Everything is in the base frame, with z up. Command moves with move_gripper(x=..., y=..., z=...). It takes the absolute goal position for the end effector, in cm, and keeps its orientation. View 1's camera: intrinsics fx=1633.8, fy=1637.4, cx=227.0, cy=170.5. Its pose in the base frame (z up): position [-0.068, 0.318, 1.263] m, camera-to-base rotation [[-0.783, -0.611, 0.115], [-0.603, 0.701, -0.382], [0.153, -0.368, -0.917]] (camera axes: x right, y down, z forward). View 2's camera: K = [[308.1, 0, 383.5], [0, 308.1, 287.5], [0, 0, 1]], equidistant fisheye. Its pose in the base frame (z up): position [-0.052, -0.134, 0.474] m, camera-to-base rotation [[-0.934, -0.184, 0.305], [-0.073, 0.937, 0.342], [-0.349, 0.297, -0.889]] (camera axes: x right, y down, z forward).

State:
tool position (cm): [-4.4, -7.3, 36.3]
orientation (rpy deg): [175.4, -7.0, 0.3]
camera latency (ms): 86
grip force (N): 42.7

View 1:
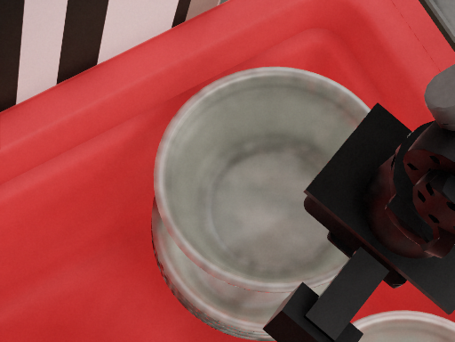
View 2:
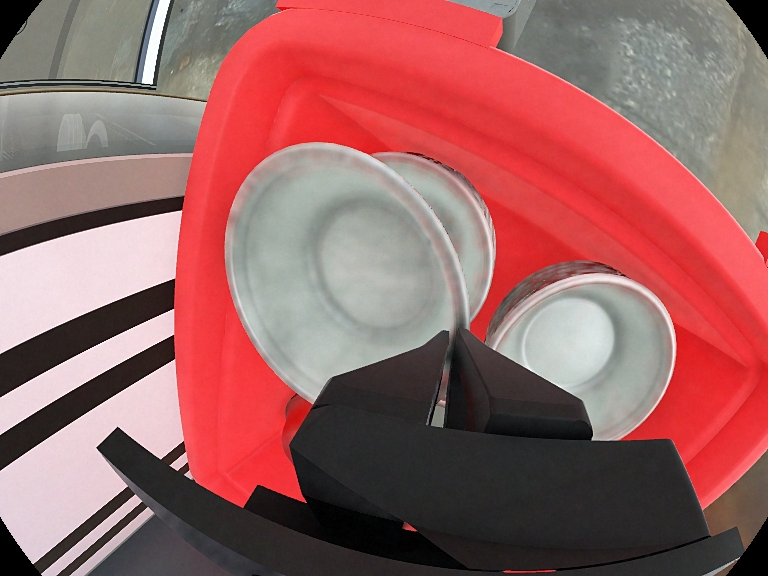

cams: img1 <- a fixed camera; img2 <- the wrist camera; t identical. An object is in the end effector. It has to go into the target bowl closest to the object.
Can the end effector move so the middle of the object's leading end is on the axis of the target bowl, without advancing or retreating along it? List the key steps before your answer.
Now at [-4.4, -7.3, 36.3]
Move by [0.1, 0.0, 0.0]
x: -4.4 + 0.1 = -4.3
y: -7.3 + 0.0 = -7.3
z: 36.3 + 0.0 = 36.3
Answer: move_gripper(x=-4.3, y=-7.3, z=36.3)
